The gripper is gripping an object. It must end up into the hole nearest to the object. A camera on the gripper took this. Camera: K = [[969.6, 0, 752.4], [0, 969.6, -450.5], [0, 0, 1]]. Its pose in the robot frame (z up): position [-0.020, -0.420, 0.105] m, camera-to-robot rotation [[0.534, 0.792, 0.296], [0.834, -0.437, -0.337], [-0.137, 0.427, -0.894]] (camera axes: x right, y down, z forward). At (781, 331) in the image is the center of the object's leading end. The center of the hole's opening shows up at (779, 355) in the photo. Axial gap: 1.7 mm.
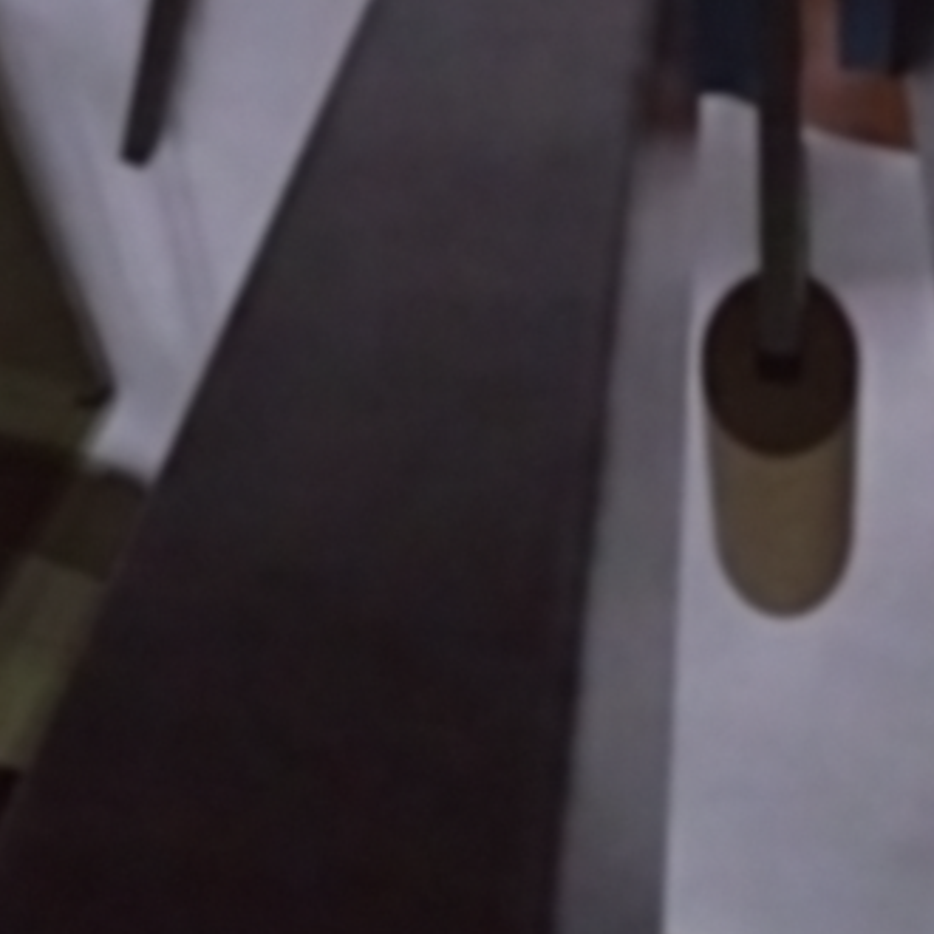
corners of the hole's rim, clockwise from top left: (758, 325), (804, 330), (801, 386), (753, 380)
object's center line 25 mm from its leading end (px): (781, 226)
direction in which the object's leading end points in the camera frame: [0.01, 0.90, 0.44]
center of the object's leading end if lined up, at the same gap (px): (779, 348)
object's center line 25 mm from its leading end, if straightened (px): (778, 222)
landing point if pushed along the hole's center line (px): (781, 338)
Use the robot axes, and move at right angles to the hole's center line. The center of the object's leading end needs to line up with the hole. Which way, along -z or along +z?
+z
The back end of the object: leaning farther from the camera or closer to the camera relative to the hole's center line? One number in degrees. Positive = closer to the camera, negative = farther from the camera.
1
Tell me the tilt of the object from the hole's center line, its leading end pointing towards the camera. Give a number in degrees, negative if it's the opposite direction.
-1
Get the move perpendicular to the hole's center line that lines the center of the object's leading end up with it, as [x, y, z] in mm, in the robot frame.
[0.0, 0.0, 2.1]
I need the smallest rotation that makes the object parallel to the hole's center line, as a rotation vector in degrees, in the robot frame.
[0, -1, 1]
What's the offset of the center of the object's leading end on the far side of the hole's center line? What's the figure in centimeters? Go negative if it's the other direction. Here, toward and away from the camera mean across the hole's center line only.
0.2
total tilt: 1°
